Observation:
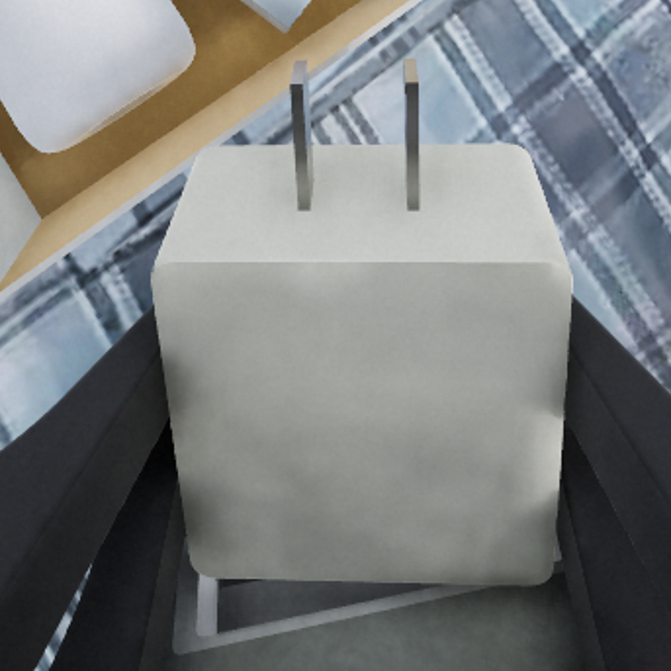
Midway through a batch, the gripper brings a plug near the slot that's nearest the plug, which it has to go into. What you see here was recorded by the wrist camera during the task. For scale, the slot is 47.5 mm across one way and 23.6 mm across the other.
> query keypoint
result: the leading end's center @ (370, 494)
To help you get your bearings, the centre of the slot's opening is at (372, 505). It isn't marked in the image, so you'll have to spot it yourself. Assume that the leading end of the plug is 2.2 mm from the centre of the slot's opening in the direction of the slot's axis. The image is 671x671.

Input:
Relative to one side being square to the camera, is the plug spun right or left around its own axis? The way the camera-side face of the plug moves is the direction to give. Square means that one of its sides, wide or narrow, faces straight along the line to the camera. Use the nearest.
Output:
left
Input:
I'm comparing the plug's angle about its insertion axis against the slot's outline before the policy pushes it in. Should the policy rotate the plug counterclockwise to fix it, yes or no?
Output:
Yes.
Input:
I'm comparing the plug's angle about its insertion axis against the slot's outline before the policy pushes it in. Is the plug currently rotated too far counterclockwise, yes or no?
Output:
No.
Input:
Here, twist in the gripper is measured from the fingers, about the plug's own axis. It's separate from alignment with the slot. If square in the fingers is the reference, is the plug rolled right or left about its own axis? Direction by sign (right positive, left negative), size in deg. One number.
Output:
-1
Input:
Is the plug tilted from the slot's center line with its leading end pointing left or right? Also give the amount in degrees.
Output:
1 degree left
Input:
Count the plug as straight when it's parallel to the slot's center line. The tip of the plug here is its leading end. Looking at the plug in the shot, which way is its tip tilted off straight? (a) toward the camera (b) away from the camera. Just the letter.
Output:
b
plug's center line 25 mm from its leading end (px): (365, 353)
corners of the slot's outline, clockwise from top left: (204, 462), (503, 407), (571, 557), (195, 638)
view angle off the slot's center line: 42 degrees
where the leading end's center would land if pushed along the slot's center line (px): (371, 508)
